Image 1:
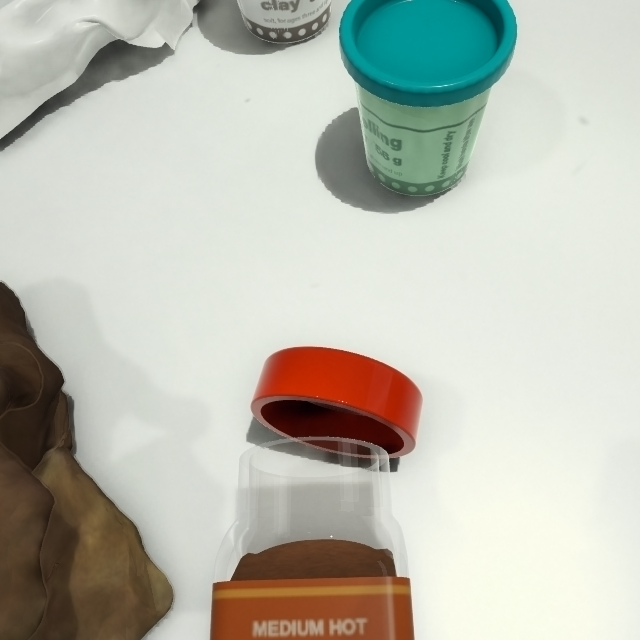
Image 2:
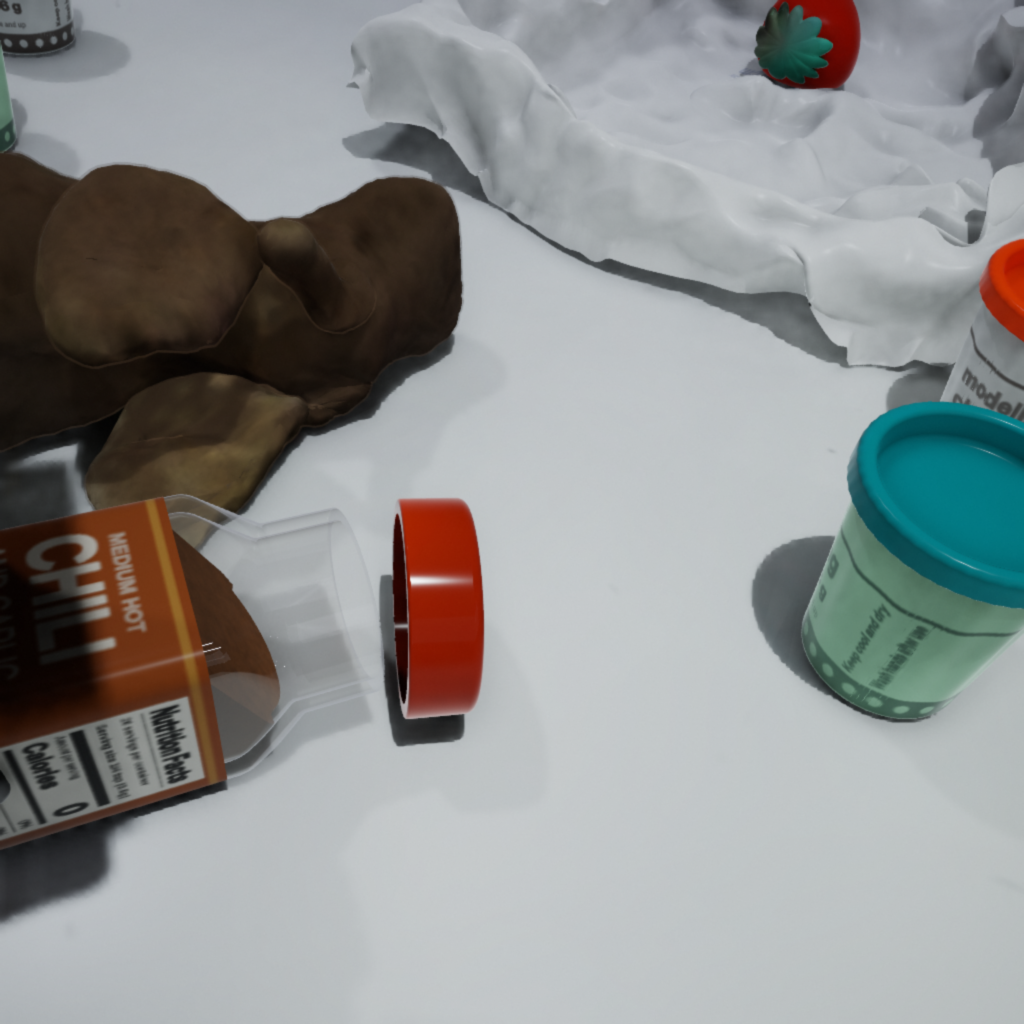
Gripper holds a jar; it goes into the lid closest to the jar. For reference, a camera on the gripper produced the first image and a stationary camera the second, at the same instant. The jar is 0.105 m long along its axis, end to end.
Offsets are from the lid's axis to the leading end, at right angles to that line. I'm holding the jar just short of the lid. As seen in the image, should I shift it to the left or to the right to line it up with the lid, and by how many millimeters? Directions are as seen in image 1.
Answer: To the right, 2.5 mm
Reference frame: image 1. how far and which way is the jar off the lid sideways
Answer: 2.5 mm left
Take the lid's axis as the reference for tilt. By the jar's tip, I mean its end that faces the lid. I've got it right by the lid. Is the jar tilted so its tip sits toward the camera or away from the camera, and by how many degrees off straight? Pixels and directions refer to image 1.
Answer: Tip away from the camera, 3°
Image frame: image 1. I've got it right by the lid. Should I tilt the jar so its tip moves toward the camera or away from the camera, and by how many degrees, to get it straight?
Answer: Tip toward the camera, 3°
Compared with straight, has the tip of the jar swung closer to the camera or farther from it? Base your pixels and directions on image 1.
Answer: farther
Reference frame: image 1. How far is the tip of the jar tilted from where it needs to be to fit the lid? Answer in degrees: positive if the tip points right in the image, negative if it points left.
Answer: -15°
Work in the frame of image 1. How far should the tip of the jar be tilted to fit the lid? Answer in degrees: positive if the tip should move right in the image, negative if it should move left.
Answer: +15°
